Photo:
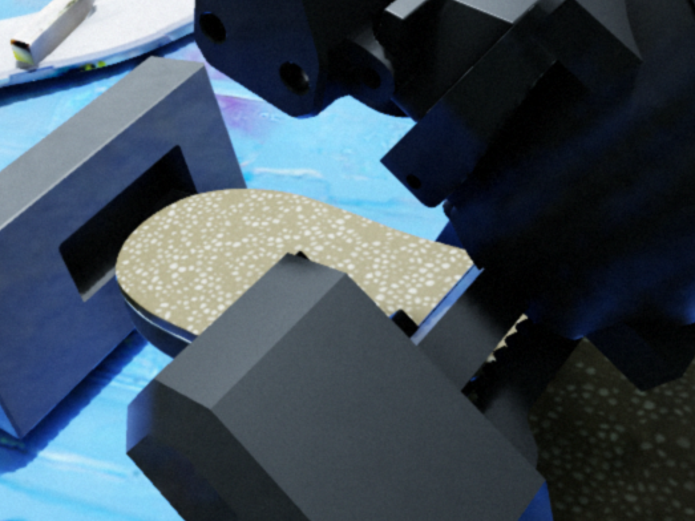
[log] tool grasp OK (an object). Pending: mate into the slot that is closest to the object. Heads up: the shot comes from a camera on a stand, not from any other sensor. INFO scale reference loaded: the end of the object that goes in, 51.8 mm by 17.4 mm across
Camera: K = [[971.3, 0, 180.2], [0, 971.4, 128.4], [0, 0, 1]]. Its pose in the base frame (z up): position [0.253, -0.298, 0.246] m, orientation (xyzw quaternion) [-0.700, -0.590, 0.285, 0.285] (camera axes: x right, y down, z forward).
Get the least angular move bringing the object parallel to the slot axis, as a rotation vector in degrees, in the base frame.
[3, -5, 4]
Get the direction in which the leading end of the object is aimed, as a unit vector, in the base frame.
[-0.77, -0.59, -0.24]
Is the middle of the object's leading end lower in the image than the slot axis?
yes
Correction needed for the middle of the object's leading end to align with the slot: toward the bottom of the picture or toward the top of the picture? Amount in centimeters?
up, 0.4 cm
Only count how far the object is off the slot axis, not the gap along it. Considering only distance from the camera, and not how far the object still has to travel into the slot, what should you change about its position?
Move it closer to the camera
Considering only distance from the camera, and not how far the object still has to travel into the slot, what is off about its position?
It is too far from the camera
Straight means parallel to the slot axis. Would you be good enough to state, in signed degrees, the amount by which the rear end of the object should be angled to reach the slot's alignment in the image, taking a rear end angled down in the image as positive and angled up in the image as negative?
-7°
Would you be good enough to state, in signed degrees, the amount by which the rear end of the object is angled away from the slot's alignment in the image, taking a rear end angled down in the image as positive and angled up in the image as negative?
+7°
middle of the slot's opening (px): [132, 220]
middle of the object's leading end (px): [152, 237]
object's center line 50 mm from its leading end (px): [263, 294]
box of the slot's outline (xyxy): [57, 142, 199, 303]
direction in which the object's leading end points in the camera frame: [-0.68, -0.26, 0.69]
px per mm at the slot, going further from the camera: 2.2
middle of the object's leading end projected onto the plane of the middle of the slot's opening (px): [150, 237]
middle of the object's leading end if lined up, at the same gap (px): [135, 221]
